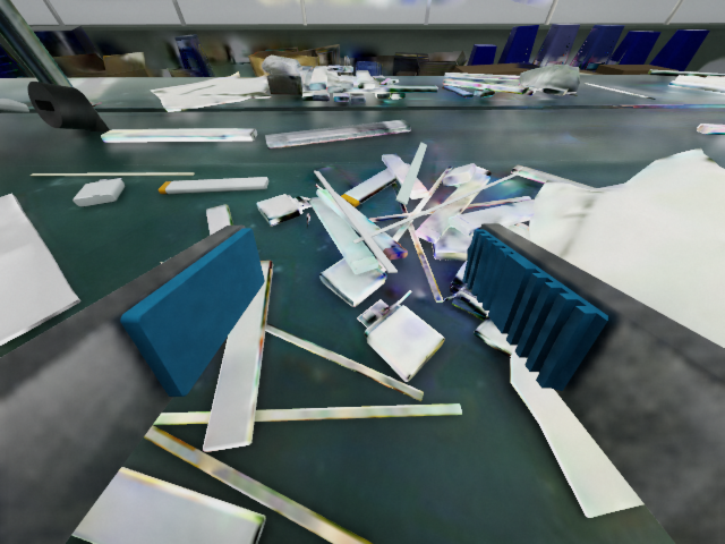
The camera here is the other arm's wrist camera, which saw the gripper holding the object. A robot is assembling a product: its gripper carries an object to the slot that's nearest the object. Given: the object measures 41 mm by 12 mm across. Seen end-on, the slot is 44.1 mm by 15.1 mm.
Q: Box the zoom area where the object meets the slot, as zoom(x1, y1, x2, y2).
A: zoom(0, 50, 120, 170)
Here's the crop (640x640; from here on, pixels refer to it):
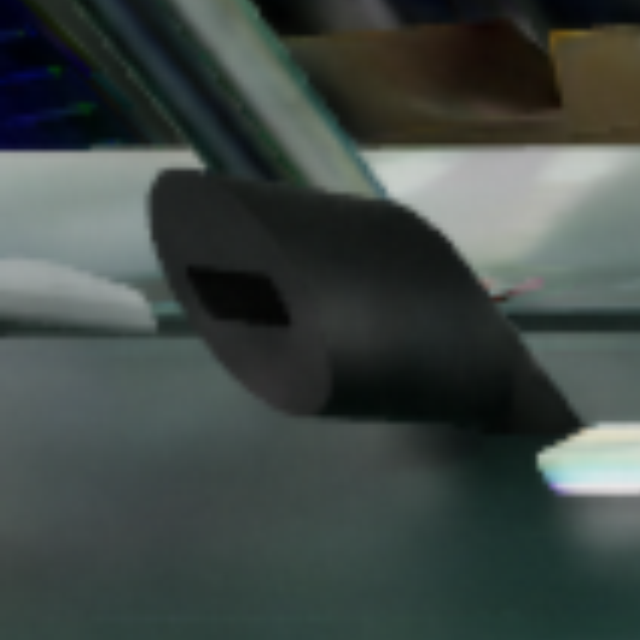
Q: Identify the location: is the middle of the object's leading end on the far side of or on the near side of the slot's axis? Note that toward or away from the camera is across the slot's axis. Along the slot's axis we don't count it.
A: near side
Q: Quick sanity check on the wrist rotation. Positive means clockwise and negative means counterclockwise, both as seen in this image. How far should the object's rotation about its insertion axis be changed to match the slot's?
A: -8°
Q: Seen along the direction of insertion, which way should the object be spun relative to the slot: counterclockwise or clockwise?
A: It should be spun counterclockwise.
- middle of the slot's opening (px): (239, 297)
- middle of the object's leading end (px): (102, 299)
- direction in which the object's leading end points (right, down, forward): [0.26, -0.44, 0.86]
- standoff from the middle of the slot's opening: 40.5 mm
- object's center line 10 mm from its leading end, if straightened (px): (52, 294)
